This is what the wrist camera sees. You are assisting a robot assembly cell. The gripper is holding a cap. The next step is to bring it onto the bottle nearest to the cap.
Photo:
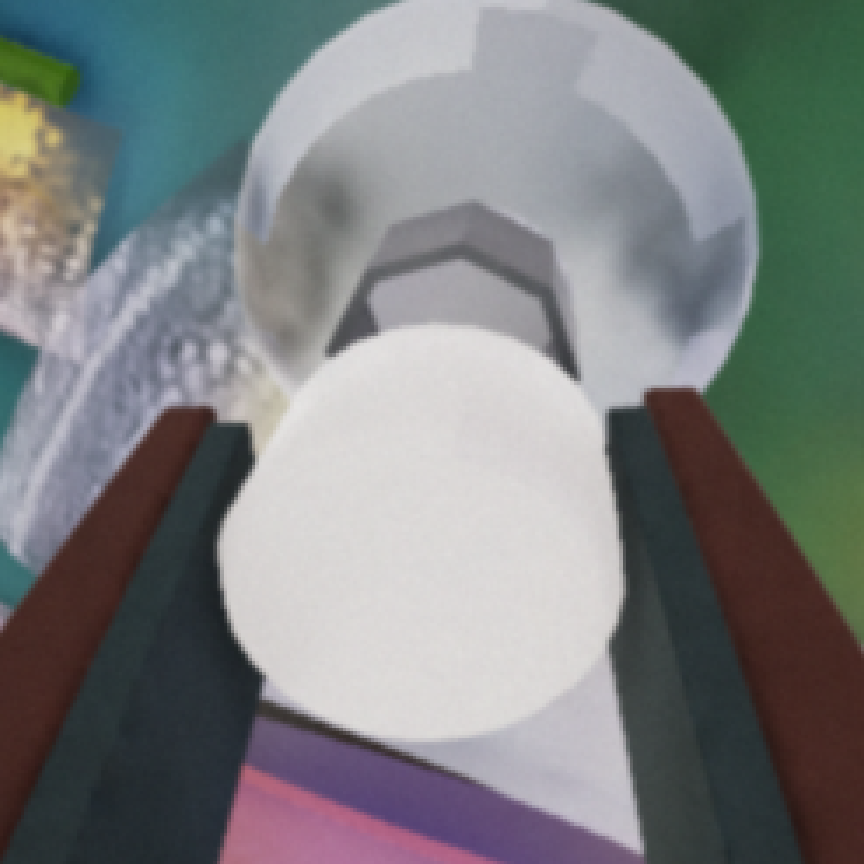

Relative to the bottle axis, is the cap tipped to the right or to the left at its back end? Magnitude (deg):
Right, 4.0°
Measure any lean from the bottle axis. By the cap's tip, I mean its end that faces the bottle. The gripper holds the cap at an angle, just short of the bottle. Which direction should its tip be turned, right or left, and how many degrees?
Right, 4.0 degrees
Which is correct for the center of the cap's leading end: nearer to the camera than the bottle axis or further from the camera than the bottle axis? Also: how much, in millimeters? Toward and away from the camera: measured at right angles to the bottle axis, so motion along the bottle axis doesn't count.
Further, 5.3 mm
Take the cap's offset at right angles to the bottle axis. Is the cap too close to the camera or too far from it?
Too far
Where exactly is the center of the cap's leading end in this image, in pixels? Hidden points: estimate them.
[440, 478]
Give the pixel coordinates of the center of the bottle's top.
[452, 364]
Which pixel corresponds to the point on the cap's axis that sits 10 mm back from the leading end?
[435, 549]
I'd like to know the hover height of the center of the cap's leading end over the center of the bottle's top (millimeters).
11.2 mm
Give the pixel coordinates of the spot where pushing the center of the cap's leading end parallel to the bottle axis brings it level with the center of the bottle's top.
[452, 417]
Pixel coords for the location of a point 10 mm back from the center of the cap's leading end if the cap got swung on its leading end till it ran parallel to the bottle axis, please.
[426, 547]
